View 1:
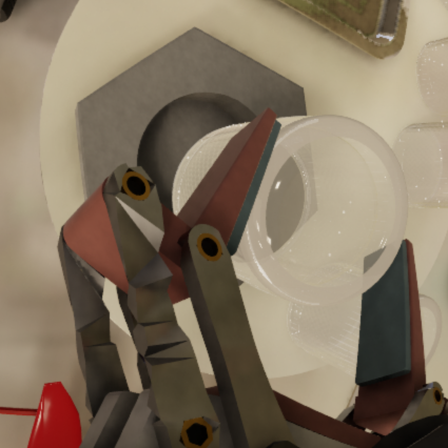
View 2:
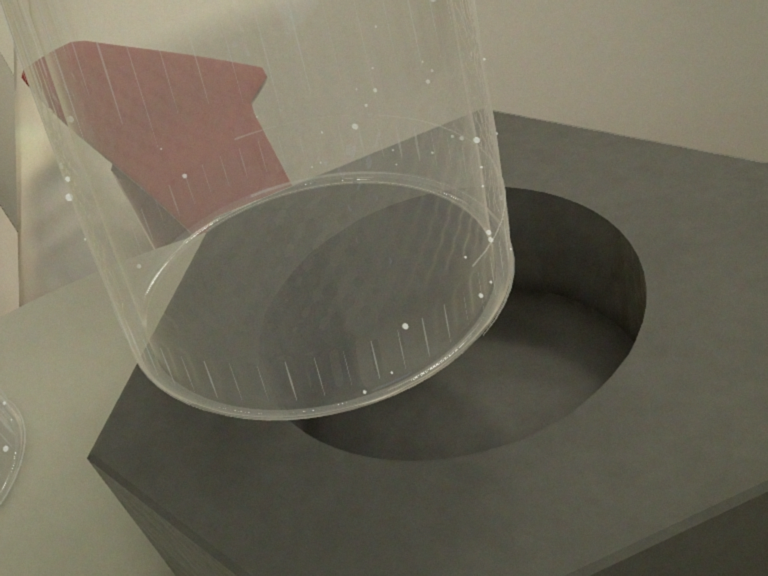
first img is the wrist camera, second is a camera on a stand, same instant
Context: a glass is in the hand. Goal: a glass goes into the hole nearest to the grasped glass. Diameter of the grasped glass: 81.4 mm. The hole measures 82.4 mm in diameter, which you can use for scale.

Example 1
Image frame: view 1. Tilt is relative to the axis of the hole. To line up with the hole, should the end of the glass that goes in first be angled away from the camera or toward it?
toward
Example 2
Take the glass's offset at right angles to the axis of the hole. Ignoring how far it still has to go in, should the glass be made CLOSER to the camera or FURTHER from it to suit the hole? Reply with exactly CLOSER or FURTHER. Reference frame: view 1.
CLOSER
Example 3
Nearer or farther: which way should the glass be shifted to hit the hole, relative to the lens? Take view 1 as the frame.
Nearer
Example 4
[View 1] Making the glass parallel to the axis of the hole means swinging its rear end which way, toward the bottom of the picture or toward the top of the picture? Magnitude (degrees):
Down, 1°
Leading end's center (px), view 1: [244, 197]
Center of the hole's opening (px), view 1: [209, 165]
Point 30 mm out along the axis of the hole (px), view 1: [231, 167]
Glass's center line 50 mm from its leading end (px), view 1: [284, 205]
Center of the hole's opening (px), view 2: [442, 302]
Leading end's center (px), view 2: [319, 279]
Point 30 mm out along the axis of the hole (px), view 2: [410, 187]
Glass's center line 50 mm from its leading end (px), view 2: [261, 56]
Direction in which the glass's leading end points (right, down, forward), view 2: [0.16, 0.77, 0.61]
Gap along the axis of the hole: 11 mm
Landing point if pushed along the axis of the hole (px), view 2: [334, 315]
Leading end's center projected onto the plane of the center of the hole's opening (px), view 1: [236, 196]
